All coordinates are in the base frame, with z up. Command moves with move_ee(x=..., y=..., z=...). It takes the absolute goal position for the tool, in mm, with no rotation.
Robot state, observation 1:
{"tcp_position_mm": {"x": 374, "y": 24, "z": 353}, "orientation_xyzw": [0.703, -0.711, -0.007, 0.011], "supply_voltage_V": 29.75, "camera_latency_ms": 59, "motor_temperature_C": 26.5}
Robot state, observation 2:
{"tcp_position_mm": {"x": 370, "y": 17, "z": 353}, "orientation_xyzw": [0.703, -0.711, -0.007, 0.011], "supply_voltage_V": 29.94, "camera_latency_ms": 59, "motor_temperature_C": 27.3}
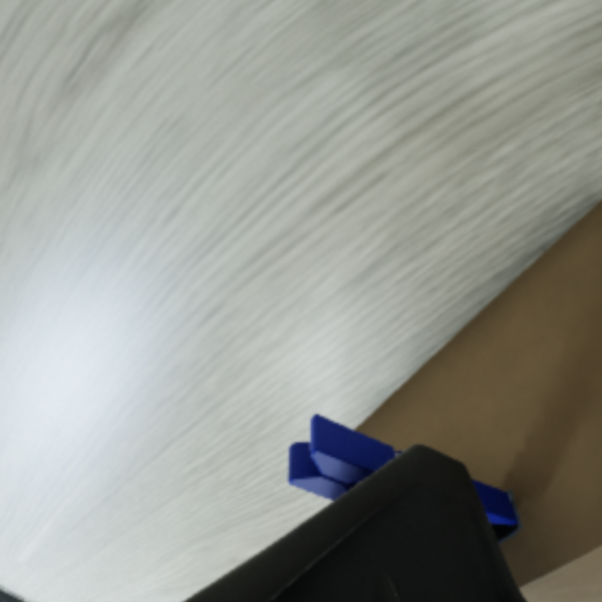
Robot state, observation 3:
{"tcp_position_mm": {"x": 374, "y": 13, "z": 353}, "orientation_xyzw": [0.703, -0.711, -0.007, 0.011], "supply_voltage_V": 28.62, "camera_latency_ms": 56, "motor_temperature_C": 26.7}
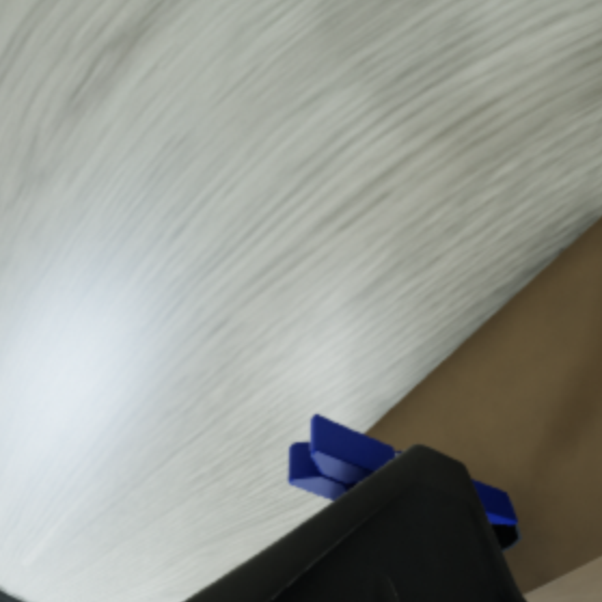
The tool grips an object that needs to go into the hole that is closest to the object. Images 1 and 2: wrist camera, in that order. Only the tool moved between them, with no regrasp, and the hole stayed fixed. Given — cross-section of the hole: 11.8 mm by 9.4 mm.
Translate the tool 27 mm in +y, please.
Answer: move_ee(x=374, y=40, z=353)
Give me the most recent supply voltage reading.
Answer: 28.62 V
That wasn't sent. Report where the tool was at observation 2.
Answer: {"x": 370, "y": 17, "z": 353}
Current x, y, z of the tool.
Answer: {"x": 374, "y": 13, "z": 353}
